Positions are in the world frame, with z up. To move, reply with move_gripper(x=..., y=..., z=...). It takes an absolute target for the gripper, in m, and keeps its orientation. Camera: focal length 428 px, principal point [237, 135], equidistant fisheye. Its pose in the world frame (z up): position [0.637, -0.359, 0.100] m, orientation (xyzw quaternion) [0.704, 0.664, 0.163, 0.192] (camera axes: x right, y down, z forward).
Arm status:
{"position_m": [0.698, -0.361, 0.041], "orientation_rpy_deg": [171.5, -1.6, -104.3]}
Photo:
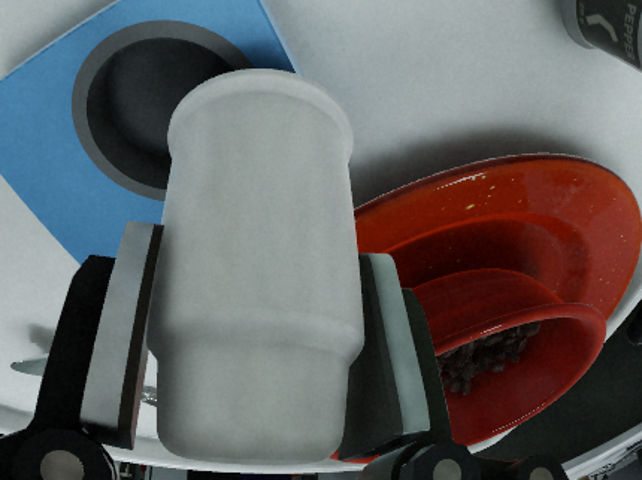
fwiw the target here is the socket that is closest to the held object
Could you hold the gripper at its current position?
move_gripper(x=0.698, y=-0.361, z=0.041)
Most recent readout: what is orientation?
[171.5, -1.6, -104.3]
